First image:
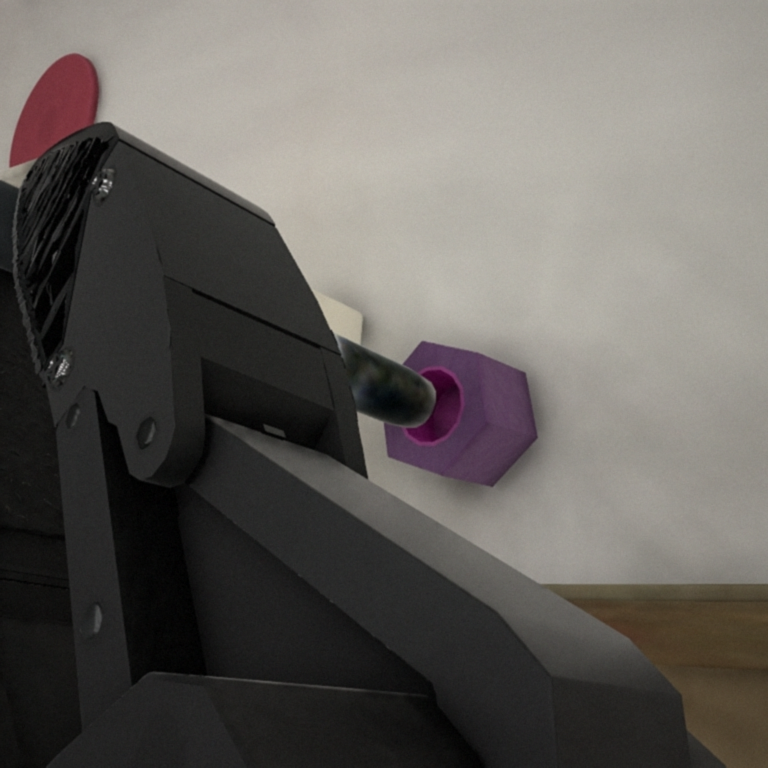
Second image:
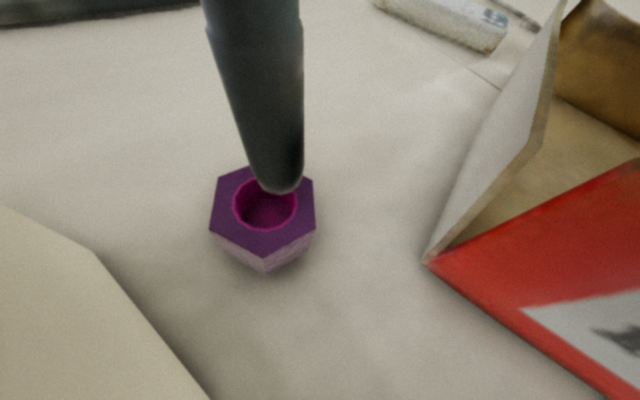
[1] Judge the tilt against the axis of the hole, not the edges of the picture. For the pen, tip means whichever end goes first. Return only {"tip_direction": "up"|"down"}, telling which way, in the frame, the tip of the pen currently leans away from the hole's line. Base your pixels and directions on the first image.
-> {"tip_direction": "down"}
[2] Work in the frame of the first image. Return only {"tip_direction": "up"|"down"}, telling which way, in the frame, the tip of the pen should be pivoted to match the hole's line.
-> {"tip_direction": "up"}
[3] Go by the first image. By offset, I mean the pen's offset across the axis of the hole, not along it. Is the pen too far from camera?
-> No
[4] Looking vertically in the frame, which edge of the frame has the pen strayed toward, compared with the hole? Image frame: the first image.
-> The bottom edge
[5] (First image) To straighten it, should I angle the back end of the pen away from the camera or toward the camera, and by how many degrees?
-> Toward the camera, 5 degrees
